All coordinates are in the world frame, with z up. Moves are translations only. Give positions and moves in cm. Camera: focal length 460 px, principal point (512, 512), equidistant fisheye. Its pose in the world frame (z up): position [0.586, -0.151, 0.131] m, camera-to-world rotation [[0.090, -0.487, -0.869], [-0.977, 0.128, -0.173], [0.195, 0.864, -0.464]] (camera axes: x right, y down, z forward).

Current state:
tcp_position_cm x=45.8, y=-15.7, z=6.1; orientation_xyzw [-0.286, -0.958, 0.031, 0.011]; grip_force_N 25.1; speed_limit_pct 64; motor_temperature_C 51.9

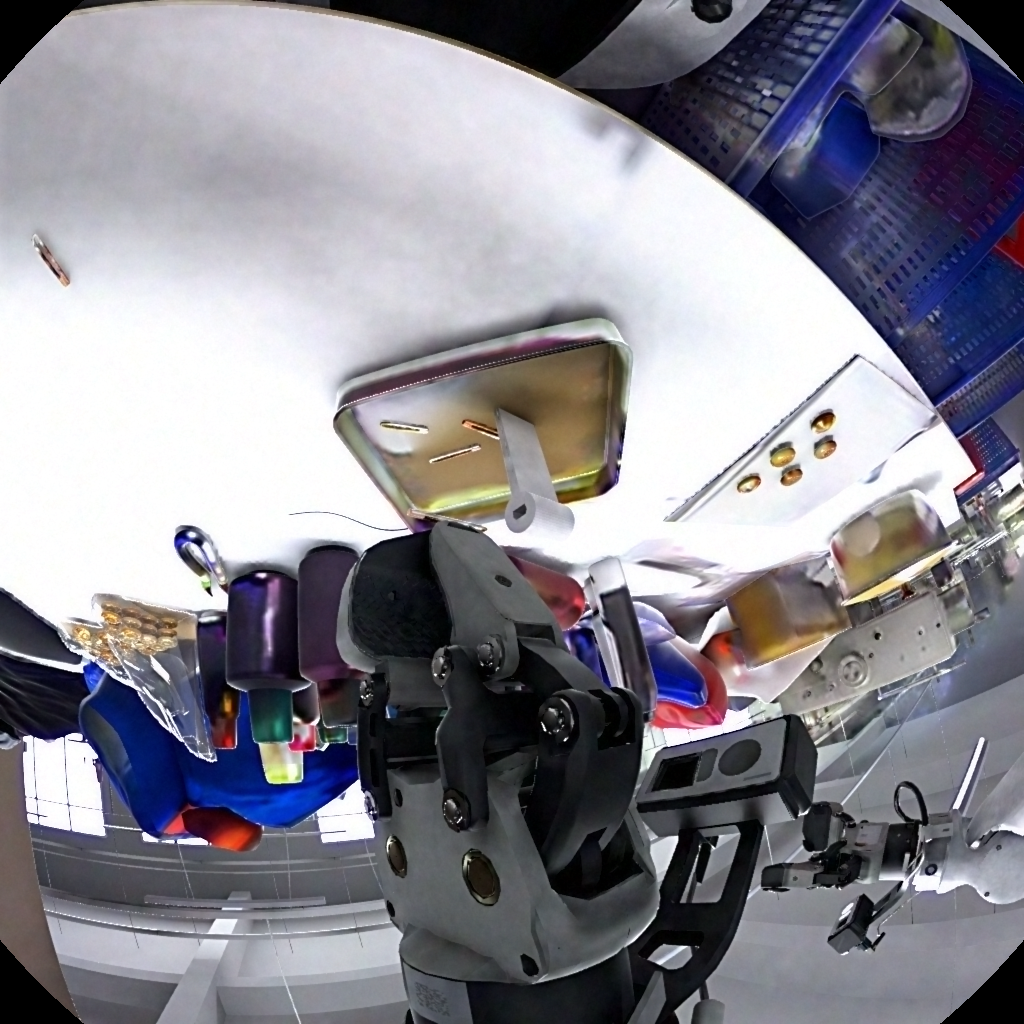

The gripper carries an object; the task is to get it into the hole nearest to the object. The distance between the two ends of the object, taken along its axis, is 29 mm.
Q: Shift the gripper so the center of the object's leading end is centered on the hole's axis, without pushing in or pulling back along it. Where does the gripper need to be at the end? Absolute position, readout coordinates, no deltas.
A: x=45.8, y=-15.7, z=5.0
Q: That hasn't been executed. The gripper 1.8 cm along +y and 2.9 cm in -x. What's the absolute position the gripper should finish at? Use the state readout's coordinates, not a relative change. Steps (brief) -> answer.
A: Now at x=45.8, y=-15.7, z=6.1
Move by x=-2.9, y=1.8, z=0.0
x: 45.8 - 2.9 = 42.9
y: -15.7 + 1.8 = -13.9
z: 6.1 + 0.0 = 6.1
Final answer: x=42.9, y=-13.9, z=6.1
